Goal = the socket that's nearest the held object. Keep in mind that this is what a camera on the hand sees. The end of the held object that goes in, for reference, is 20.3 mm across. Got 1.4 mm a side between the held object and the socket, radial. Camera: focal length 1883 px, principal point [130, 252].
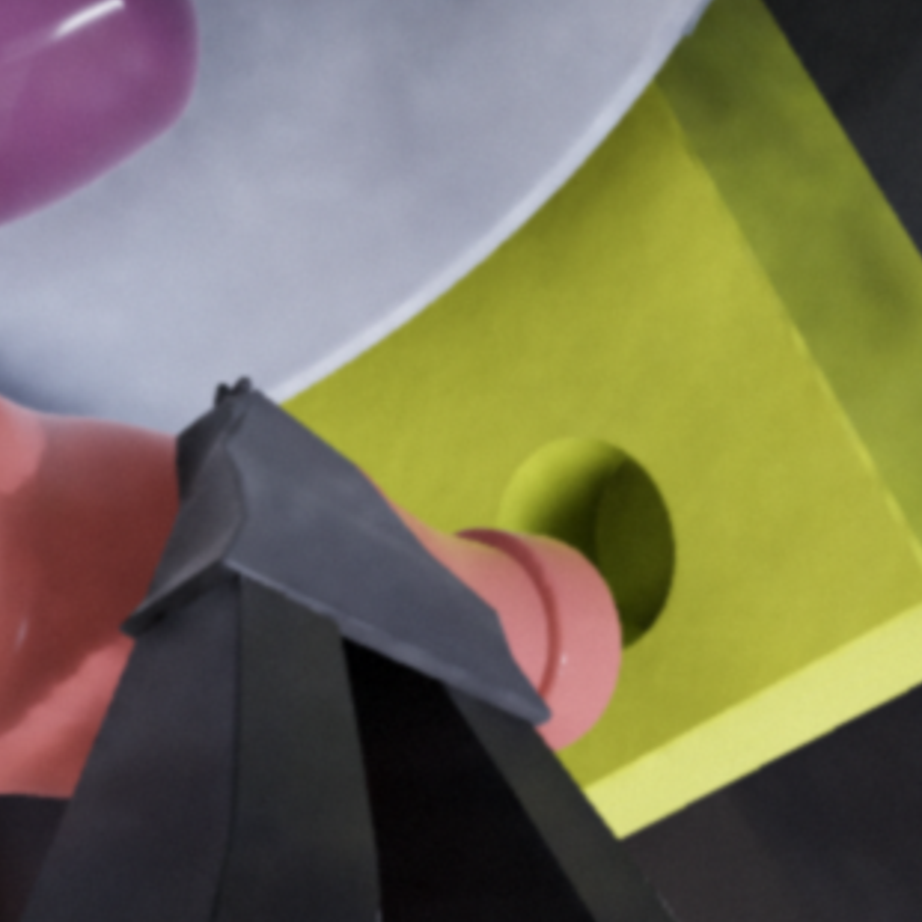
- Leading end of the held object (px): [538, 644]
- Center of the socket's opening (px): [581, 546]
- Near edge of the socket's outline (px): [674, 537]
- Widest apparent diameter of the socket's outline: 221 px
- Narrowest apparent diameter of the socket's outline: 177 px
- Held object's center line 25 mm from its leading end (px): [357, 628]
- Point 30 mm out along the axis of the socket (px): [389, 555]
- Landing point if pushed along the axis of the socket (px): [663, 631]
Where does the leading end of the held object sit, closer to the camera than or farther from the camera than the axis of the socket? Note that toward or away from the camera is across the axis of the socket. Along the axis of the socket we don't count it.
Closer
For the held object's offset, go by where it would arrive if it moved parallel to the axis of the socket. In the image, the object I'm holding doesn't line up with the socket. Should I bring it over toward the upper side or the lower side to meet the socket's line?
upper
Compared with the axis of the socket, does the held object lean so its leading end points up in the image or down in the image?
Down
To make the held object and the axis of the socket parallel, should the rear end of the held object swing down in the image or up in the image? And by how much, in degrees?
6.6° down
